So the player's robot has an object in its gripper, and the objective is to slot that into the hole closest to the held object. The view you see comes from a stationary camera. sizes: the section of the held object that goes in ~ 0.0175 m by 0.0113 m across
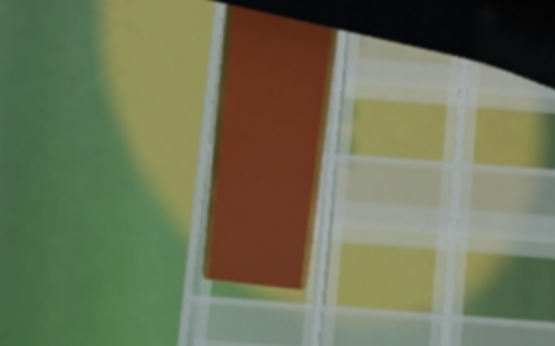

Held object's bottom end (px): [261, 222]
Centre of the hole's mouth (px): [260, 225]
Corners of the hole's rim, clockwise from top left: [207, 151], [325, 159], [315, 301], [194, 293]
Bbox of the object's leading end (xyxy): [201, 153, 320, 294]
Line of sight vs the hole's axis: 32°
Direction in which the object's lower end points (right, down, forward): [-0.07, 0.62, 0.79]
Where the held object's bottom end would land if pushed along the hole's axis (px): [261, 230]
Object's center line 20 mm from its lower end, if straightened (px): [263, 119]
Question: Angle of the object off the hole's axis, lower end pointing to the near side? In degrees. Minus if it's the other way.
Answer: +4
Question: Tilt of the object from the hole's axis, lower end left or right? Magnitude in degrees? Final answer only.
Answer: 3° left
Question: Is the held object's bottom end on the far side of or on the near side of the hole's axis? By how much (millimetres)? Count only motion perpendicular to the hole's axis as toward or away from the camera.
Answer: 1 mm to the near side
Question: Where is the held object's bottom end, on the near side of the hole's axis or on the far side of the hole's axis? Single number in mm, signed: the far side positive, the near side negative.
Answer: -1
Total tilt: 5°
